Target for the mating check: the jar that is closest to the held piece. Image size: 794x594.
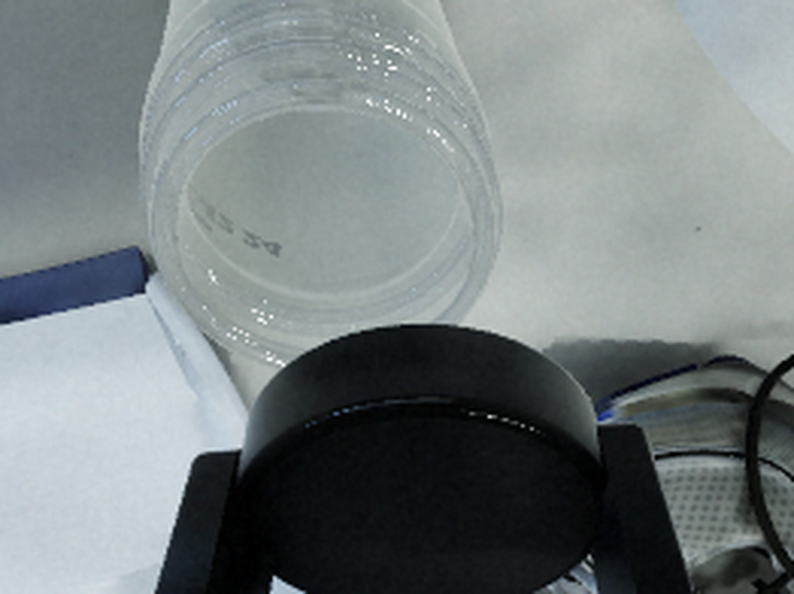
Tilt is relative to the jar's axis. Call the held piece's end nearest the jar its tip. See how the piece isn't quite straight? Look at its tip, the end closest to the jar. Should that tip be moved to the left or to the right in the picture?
Left

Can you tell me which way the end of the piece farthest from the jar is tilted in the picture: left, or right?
Left

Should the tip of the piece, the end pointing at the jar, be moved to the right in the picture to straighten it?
No

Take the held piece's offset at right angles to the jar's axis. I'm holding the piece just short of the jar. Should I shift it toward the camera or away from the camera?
I should shift it toward the camera.

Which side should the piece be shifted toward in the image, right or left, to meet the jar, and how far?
Left, 8.8 mm
